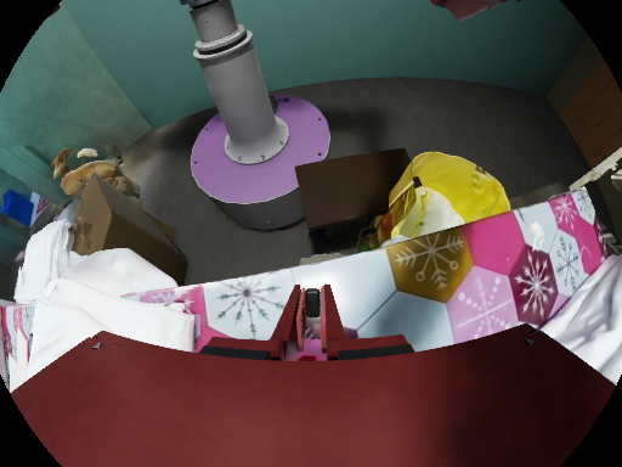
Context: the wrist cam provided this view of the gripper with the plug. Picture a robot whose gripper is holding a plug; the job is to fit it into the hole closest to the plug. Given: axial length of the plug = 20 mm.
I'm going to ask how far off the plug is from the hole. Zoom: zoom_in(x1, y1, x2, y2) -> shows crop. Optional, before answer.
zoom_in(250, 280, 390, 420)
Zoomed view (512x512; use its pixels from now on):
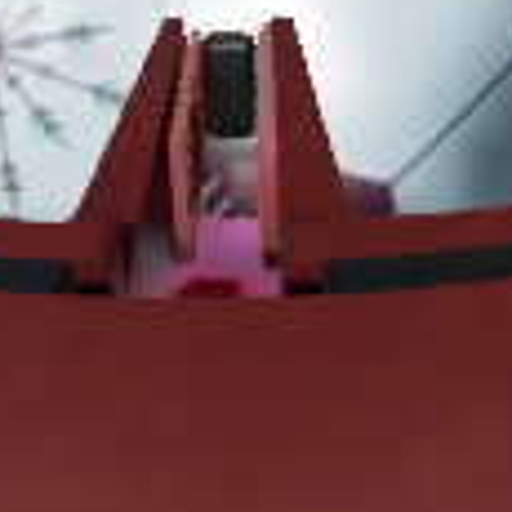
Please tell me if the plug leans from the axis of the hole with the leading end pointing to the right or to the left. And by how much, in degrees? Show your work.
Leading end at (232, 136)
10 mm back along its center line: (229, 85)
If it were straight, that would be at (229, 85)
The difference has a component of 0.0 px to the left
At about 5.78 px/mm, that's 0.0 / 5.78 = 0.0 mm
Its back end leans asin(0.0 / 10) = 0° that way
So: 0 deg
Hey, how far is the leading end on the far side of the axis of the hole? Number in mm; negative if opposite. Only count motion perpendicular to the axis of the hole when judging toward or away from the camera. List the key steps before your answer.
Leading end at (232, 136), hole at (213, 293)
Gap along the axis ≈ 37.5 mm
Pushed straight in, it lands at (239, 302)
Its miss has a component of 10.1 px nearer to the camera
Scale that way ≈ 2.92 px/mm
Offset = 10.1 / 2.92 = 3.5 mm
So: -3.5
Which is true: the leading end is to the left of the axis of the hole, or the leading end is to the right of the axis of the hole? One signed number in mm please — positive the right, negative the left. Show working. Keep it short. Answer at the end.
Leading end at (232, 136), hole at (213, 293)
Gap along the axis ≈ 37.5 mm
Pushed straight in, it lands at (239, 302)
Its miss has a component of 25.2 px to the right
Scale that way ≈ 5.13 px/mm
Offset = 25.2 / 5.13 = 4.9 mm
So: 4.9
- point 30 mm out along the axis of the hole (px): (206, 165)
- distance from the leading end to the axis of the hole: 6.0 mm
